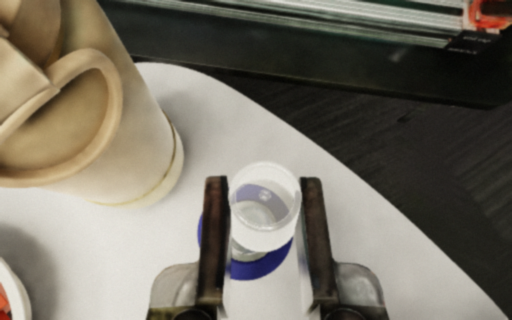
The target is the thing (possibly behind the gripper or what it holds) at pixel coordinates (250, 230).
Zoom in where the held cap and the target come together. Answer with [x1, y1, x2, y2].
[180, 120, 320, 260]
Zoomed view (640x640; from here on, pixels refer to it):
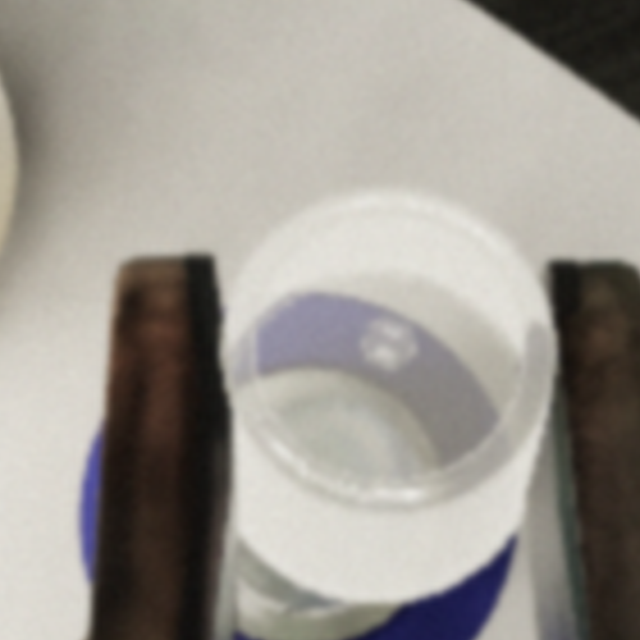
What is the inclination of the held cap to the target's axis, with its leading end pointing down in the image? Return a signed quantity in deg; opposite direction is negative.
6
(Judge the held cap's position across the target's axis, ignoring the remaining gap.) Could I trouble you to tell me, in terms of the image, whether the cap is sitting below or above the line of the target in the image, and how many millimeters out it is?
Above, 6 mm
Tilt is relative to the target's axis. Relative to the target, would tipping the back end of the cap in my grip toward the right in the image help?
Yes
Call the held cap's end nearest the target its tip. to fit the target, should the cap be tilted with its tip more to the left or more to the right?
left
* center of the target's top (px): [320, 503]
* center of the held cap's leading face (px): [375, 430]
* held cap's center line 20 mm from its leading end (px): [382, 382]
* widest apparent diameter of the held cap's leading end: 337 px
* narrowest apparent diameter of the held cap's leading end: 333 px
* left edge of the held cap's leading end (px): [206, 431]
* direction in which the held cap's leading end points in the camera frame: [-0.01, 0.32, 0.95]
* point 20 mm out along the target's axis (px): [333, 501]
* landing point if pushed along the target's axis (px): [372, 432]
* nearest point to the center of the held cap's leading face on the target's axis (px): [322, 503]
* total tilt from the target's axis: 7°
